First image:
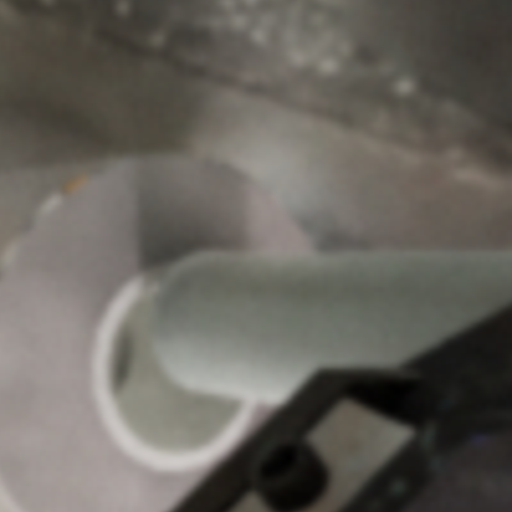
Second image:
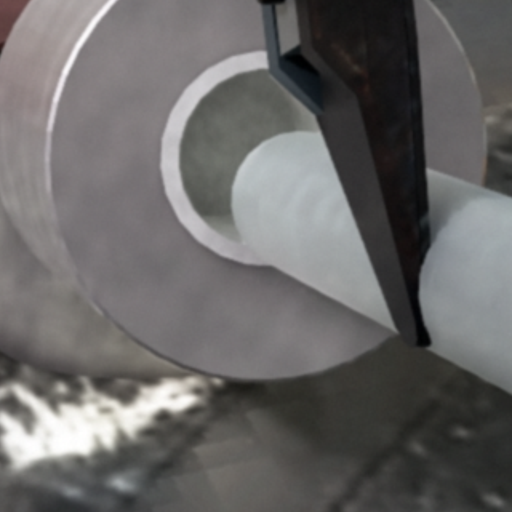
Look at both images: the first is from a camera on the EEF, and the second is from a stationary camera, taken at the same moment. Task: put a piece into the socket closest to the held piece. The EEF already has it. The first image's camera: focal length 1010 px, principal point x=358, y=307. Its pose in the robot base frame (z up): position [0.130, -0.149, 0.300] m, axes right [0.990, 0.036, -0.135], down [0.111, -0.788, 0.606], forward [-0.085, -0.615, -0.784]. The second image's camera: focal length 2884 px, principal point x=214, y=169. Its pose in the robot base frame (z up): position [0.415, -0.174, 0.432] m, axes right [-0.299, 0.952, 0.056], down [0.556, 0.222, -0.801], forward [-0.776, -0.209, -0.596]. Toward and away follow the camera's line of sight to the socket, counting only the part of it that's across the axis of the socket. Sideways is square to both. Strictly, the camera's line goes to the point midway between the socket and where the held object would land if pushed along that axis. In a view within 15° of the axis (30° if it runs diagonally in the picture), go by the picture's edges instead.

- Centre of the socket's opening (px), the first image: x=182, y=366
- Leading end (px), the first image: x=203, y=321
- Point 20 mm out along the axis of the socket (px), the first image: x=262, y=378
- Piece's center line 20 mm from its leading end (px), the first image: x=283, y=327
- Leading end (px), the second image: x=302, y=201
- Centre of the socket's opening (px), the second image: x=270, y=158
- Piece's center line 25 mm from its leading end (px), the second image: x=353, y=222
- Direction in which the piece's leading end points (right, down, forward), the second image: [-0.24, -0.10, 0.96]
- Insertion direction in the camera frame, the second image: [-0.23, -0.11, 0.97]
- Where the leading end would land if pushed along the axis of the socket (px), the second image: x=299, y=199
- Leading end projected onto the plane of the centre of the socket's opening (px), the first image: x=195, y=321
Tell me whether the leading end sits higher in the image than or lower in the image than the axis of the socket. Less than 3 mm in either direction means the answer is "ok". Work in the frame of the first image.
Higher
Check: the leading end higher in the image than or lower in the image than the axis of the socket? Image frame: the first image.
Higher
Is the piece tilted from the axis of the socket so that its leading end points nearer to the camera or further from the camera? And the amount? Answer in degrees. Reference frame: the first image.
Further, 0.8 deg
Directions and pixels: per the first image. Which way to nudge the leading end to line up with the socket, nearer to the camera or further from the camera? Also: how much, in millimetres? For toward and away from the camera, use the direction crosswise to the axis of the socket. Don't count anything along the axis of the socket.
Nearer, 1.1 mm
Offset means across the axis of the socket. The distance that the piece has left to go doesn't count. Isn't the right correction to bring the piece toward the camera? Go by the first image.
Yes
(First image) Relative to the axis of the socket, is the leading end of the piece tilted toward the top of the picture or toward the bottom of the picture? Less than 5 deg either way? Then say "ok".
ok
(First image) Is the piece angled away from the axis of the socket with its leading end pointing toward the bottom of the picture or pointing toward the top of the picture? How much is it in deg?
Down, 0.6 deg
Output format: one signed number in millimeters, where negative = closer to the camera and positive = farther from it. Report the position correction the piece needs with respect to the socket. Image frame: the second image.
-6.3
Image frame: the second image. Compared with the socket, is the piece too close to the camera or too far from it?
Too far
